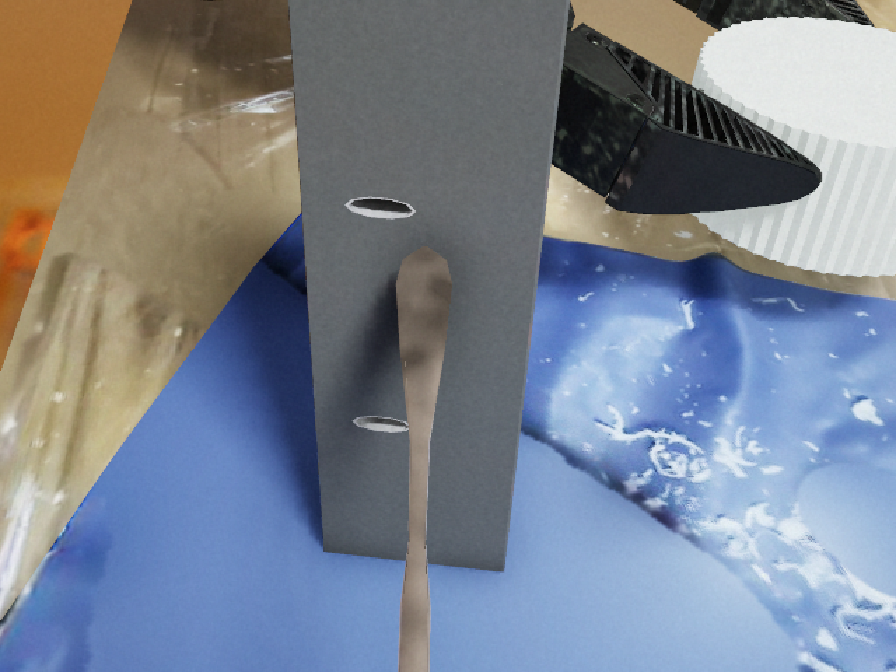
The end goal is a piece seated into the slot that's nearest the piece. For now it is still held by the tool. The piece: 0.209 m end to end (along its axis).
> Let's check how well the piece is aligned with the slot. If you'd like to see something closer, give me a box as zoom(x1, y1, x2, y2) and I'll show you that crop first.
zoom(290, 160, 550, 420)
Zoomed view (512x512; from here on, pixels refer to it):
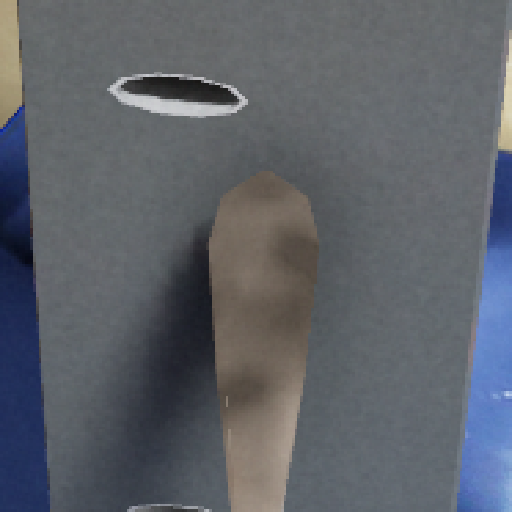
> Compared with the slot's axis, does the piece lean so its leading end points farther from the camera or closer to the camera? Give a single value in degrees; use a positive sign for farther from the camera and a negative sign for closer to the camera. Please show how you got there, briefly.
Leading end at [265, 173]
30 mm back along its center line: [260, 429]
If it were straight, that would be at [216, 391]
The difference has a component of 30.5 px farther from the camera
At about 9.47 px/mm, that's 30.5 / 9.47 = 3.2 mm
Its tail end leans asin(3.2 / 30) = 6° that way, so its leading end points closer to the camera
Final answer: -6
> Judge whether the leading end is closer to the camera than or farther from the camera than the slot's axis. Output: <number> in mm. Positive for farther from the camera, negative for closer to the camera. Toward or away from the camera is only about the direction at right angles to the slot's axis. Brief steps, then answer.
Leading end at [265, 173], slot at [178, 95]
Gap along the axis ≈ 2.9 mm
Pushed straight in, it lands at [269, 155]
Its miss has a component of 34.3 px farther from the camera
Scale that way ≈ 9.25 px/mm
Offset = 34.3 / 9.25 = 3.7 mm
Final answer: 3.7
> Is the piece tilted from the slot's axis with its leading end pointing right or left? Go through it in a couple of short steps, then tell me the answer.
Leading end at [265, 173]
30 mm back along its center line: [260, 429]
If it were straight, that would be at [216, 391]
The difference has a component of 53.4 px right
At about 12.71 px/mm, that's 53.4 / 12.71 = 4.2 mm
Its tail end leans asin(4.2 / 30) = 8° that way, so its leading end points left
Final answer: Left
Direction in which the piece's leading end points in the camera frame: [0.00, -0.74, 0.68]
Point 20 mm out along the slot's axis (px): [138, 226]
